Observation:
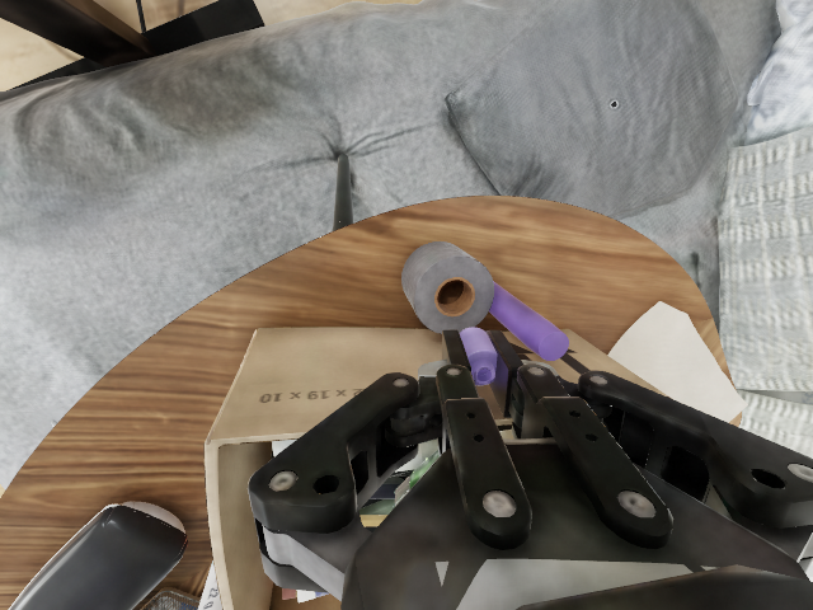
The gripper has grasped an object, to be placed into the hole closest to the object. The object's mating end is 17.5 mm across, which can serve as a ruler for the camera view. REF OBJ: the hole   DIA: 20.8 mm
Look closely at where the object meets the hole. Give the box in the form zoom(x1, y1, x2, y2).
zoom(390, 250, 540, 400)
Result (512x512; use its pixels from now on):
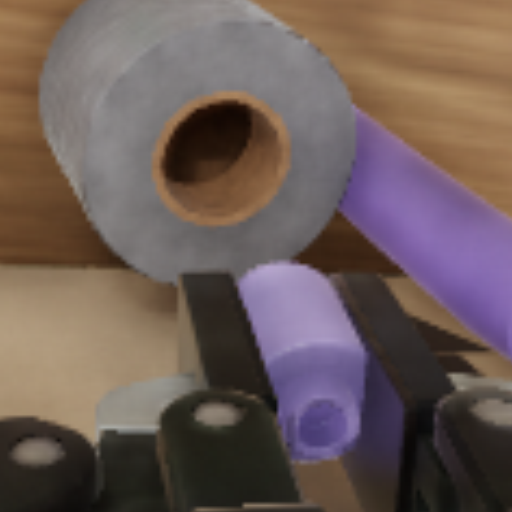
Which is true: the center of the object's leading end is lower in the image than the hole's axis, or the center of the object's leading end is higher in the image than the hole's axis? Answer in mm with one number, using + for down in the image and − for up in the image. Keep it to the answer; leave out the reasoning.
5
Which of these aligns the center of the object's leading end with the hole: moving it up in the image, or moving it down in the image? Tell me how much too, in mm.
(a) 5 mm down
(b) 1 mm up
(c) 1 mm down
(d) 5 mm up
d
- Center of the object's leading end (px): (279, 310)
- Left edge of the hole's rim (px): (161, 164)
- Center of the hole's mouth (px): (221, 160)
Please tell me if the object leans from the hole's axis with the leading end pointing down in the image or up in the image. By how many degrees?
Up, 5°
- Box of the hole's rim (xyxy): [162, 101, 280, 217]
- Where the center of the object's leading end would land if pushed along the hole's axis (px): (186, 189)
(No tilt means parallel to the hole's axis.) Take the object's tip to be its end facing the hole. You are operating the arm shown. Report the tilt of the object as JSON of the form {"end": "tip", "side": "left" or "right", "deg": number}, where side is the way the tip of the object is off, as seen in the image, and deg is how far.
{"end": "tip", "side": "right", "deg": 9}
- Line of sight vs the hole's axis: 27°
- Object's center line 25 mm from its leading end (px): (317, 424)
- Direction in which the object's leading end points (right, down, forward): [-0.02, -0.44, 0.90]
